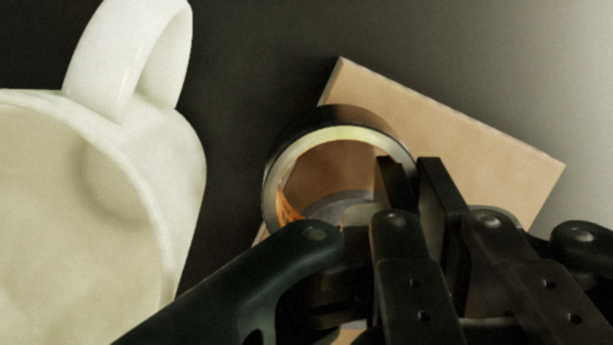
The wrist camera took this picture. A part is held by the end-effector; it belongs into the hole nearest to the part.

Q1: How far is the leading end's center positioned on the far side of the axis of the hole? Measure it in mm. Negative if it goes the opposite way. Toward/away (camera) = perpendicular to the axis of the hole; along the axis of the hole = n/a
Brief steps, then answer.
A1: Leading end at (336, 173), hole at (356, 262)
Gap along the axis ≈ 13.1 mm
Pushed straight in, it lands at (335, 164)
Its miss has a component of 100.0 px closer to the camera
Scale that way ≈ 2.64 px/mm
Offset = 100.0 / 2.64 = 37.9 mm
Final answer: -37.9
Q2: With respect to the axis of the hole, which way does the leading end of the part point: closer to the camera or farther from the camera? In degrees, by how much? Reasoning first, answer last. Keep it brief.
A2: Leading end at (336, 173)
20 mm back along its center line: (339, 195)
If it were straight, that would be at (338, 189)
The difference has a component of 5.9 px farther from the camera
At about 3.23 px/mm, that's 5.9 / 3.23 = 1.8 mm
Its rear end leans asin(1.8 / 20) = 5° that way, so its leading end points closer to the camera
Final answer: closer, 5 degrees
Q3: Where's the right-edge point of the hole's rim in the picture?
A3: (423, 253)
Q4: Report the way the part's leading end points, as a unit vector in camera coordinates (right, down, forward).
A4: [0.00, -0.33, 0.94]
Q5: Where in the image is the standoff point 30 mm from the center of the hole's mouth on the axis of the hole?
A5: (362, 299)
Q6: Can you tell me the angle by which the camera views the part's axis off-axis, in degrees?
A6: 19 degrees
